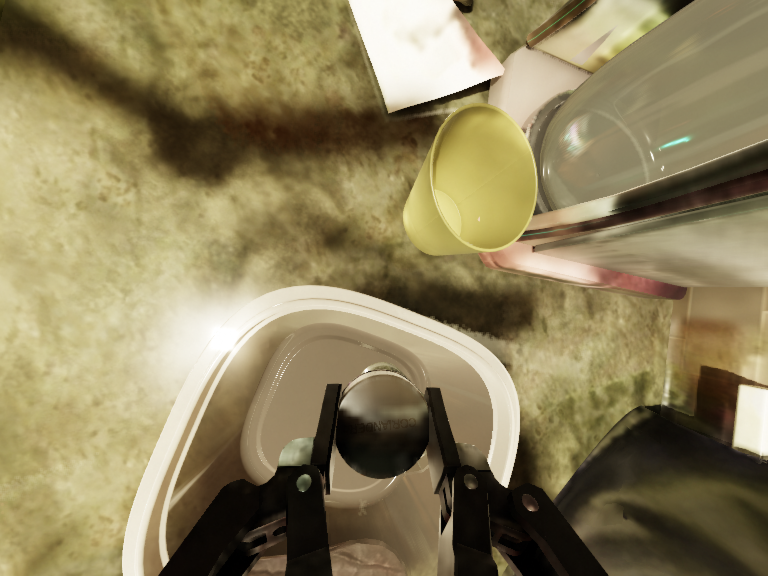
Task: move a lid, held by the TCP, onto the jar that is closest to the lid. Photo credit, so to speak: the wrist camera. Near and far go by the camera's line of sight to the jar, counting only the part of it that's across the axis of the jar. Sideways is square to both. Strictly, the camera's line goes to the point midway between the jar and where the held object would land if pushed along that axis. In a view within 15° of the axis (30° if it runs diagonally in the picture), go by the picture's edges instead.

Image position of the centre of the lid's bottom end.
(380, 415)

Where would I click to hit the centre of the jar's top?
(412, 439)

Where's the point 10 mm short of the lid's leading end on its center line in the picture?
(382, 422)

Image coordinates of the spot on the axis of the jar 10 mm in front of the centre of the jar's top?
(419, 450)

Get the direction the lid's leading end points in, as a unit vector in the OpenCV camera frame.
[-0.08, 0.17, 0.98]

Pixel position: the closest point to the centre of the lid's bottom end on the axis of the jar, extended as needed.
(417, 447)

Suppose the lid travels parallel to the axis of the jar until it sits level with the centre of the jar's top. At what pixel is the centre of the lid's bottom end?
(377, 409)

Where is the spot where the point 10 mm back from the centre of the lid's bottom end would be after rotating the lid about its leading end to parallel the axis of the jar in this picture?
(385, 425)

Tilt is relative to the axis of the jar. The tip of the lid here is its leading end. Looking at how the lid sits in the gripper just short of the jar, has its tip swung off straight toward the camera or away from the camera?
Its tip has swung 12° away from the camera.

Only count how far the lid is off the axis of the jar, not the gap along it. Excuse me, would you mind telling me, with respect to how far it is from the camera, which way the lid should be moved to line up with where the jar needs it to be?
Farther from the camera

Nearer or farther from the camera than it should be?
nearer

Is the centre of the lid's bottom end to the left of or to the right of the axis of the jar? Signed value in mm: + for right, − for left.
-8.6
